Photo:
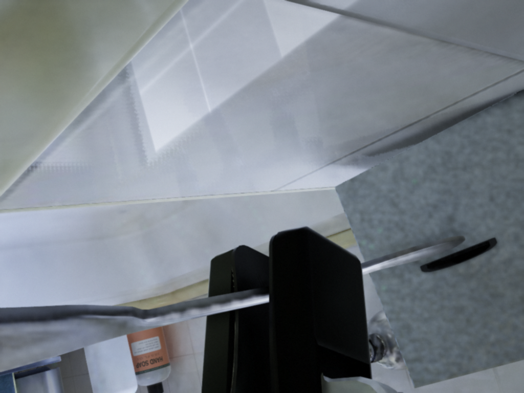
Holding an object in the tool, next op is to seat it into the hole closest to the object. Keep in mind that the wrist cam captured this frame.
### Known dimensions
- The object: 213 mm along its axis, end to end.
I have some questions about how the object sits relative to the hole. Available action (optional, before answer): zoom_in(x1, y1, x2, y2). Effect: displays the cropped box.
zoom_in(294, 110, 524, 340)
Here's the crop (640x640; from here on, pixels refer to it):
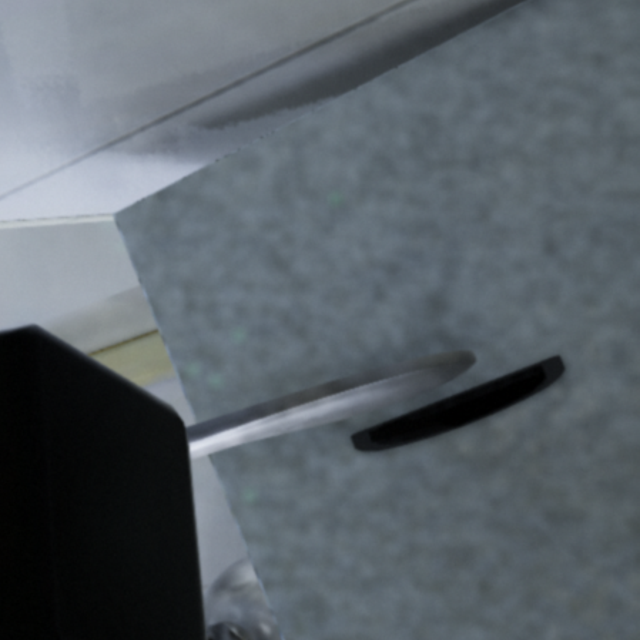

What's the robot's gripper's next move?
Shift the object 3.7 mm toward the bottom of the picture and 2.7 mm to the near side. Then slide it straight in.

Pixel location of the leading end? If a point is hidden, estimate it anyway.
(421, 386)

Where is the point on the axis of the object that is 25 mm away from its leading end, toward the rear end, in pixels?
(344, 399)

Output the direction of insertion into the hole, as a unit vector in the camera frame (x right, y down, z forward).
[0.58, 0.01, 0.81]

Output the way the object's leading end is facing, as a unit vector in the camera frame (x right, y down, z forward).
[0.59, 0.02, 0.81]

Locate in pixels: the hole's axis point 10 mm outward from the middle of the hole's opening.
(430, 418)

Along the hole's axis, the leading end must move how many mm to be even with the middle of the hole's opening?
1.7 mm

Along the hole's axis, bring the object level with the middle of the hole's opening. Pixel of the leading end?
(426, 386)

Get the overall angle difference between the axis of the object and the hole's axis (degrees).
1.0
